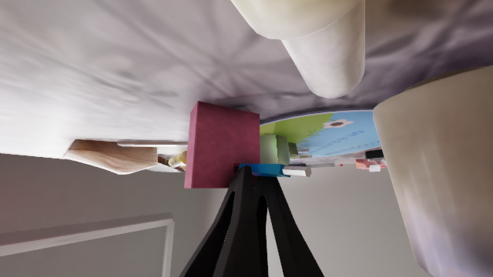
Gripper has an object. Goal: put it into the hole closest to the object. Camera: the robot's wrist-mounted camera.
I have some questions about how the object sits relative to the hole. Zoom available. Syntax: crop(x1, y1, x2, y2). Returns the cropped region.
crop(220, 130, 320, 230)
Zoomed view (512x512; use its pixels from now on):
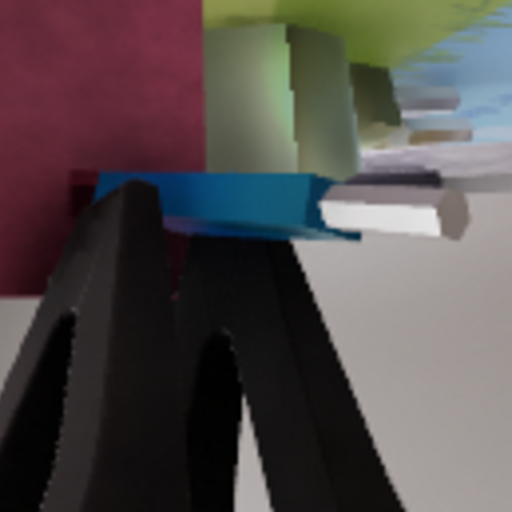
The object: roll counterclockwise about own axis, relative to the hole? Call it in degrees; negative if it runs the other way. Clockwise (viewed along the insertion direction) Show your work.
Across its leading end, its midline runs from (137, 222) to (145, 184)
Matched to the hole, that would run from (140, 222) to (142, 184)
So it's rolled about 11° clockwise
So: -11
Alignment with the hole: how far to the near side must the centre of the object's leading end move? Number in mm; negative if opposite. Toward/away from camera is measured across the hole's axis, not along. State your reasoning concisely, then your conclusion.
Leading end at (141, 203), hole at (120, 195)
Gap along the axis ≈ 0.8 mm
Pushed straight in, it lands at (138, 203)
Its miss has a component of 16.4 px to the far side
Scale that way ≈ 6.88 px/mm
Offset = 16.4 / 6.88 = 2.4 mm
So: 2.4
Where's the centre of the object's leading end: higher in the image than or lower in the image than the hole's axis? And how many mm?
Lower, 1.4 mm
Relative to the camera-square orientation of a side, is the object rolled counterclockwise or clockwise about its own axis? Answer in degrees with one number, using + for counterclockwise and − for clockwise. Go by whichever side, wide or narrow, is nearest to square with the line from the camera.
-12
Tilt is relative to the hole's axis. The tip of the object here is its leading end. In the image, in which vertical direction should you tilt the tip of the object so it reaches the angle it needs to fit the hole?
Down
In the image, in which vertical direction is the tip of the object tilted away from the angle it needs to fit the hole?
Up
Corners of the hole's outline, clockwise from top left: (69, 169), (169, 176), (169, 220), (68, 216)
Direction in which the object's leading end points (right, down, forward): [-0.45, 0.13, 0.88]
